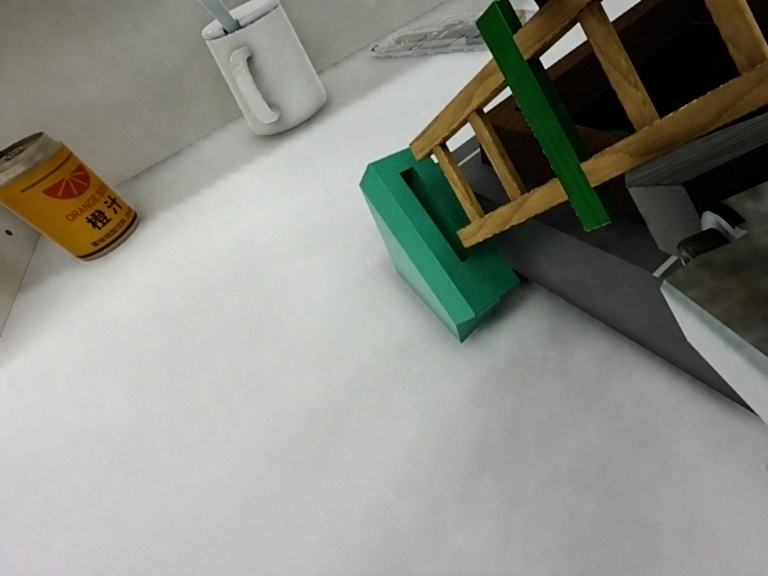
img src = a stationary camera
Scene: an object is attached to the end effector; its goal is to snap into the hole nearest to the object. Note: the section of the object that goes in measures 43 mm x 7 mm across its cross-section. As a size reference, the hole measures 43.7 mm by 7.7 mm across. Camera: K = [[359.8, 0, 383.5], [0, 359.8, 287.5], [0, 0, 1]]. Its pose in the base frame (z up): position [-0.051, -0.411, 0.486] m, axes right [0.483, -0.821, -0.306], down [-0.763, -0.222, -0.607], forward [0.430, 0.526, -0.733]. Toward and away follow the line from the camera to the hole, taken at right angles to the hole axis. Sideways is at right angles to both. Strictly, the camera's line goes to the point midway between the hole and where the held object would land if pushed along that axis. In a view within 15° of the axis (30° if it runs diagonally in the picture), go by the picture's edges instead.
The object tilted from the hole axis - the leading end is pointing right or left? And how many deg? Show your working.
Leading end at (442, 194)
50 mm back along its center line: (565, 106)
If it were straight, that would be at (536, 85)
The difference has a component of 35.8 px right
At about 4.0 px/mm, that's 35.8 / 4.0 = 9.0 mm
Its back end leans asin(9.0 / 50) = 10° that way, so its leading end points left
So: Left, 10°
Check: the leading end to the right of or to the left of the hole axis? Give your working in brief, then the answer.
Leading end at (442, 194), hole at (437, 213)
Gap along the axis ≈ 10.5 mm
Pushed straight in, it lands at (430, 208)
Its miss has a component of 8.1 px left
Scale that way ≈ 2.52 px/mm
Offset = 8.1 / 2.52 = 3.2 mm
So: Left
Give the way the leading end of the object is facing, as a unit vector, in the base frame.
[-0.05, 0.79, -0.61]
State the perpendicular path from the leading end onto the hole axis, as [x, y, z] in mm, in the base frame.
[0.0, -2.4, -2.2]
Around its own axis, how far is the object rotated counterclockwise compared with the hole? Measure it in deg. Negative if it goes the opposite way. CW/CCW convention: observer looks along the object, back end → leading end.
0
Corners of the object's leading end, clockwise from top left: (407, 145), (420, 141), (476, 241), (464, 248)
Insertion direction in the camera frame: [-0.32, 0.31, 0.90]
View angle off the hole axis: 40°
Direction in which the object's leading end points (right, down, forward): [-0.48, 0.23, 0.84]
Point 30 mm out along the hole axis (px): (478, 168)
